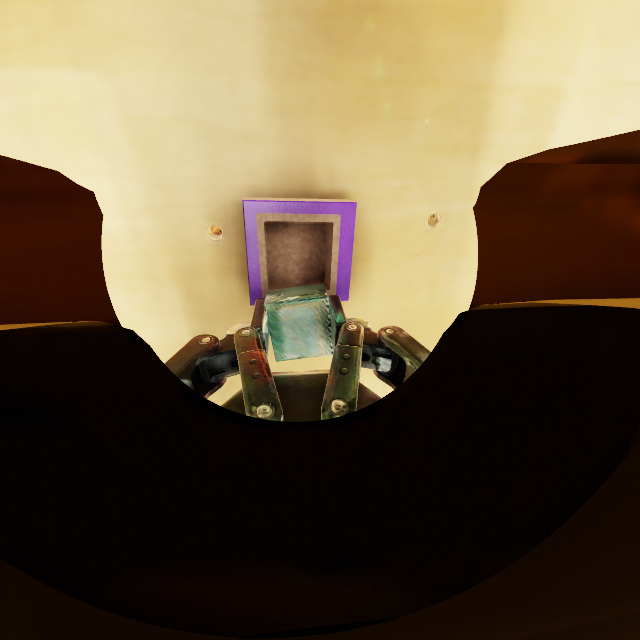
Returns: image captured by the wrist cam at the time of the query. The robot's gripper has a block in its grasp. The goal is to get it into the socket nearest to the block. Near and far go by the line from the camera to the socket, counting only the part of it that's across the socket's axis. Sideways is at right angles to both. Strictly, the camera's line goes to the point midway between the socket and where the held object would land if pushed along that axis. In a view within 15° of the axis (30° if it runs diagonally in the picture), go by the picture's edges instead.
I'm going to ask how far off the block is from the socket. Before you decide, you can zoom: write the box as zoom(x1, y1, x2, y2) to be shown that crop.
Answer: zoom(160, 170, 390, 400)
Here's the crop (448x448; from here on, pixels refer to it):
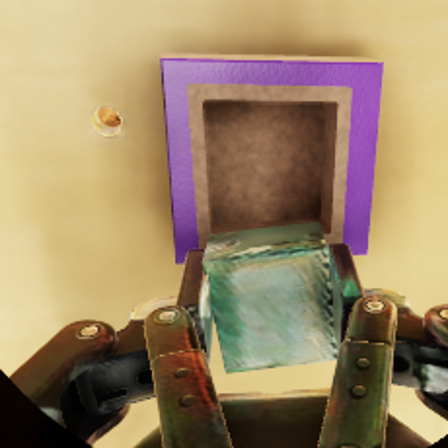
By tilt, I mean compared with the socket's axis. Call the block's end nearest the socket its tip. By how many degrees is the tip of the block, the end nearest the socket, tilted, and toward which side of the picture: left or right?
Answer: 6.5° to the right
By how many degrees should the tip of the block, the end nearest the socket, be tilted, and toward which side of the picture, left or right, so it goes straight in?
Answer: 6.5° to the left
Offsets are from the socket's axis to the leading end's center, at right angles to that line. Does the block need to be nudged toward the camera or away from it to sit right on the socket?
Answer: Toward it
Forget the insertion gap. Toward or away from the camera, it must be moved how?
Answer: Toward the camera
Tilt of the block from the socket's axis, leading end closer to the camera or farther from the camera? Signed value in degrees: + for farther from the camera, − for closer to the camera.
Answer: +4.4
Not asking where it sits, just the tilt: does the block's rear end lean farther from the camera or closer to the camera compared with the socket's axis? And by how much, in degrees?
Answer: 4.4 degrees closer
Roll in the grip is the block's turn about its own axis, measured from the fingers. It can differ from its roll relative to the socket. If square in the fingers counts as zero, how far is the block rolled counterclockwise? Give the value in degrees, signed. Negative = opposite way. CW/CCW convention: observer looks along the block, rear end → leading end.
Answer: +5.7
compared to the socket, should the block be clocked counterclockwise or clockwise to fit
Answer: clockwise
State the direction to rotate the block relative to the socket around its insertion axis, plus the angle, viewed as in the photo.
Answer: clockwise, 7.6°
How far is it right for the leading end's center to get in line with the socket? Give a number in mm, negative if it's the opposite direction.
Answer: +14.6
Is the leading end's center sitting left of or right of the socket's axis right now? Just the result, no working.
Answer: left
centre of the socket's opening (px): [271, 172]
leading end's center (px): [271, 279]
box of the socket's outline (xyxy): [202, 99, 338, 239]
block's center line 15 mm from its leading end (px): [272, 298]
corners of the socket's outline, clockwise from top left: [202, 99], [338, 100], [331, 234], [209, 239]
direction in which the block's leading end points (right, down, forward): [-0.08, -0.42, 0.90]
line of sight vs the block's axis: 23.6 degrees
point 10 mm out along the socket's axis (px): [276, 180]
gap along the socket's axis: 6.6 mm
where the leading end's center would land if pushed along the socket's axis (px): [269, 272]
